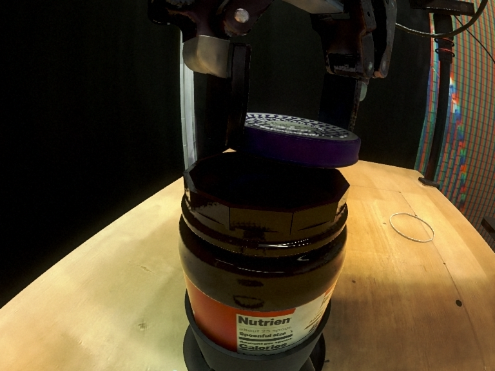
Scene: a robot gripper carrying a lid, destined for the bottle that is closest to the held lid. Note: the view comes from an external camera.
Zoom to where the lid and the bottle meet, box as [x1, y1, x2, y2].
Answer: [160, 60, 420, 320]
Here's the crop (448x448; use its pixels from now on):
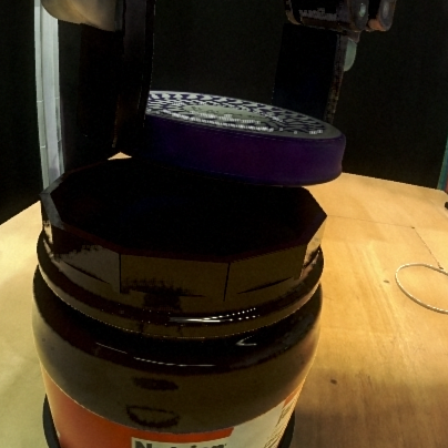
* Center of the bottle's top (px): [184, 190]
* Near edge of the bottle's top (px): [167, 261]
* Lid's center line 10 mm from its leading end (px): [227, 107]
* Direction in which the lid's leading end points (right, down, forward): [-0.10, 0.90, 0.43]
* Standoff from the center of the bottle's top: 5.1 mm
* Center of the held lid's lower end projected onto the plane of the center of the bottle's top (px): [220, 160]
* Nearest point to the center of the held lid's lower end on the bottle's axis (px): [185, 167]
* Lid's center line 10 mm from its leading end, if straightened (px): [224, 106]
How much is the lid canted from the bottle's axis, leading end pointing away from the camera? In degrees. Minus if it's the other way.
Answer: 1
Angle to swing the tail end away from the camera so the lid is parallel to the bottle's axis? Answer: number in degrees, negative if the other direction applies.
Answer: 1
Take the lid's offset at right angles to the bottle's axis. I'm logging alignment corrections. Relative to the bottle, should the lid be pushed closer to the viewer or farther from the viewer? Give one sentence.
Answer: It should be pushed closer to the viewer.
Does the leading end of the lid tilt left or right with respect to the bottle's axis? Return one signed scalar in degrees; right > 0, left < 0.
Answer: -4
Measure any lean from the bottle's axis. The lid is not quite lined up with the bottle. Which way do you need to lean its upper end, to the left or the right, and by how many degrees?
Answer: To the left, 4°
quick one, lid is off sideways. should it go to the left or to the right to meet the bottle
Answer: to the left
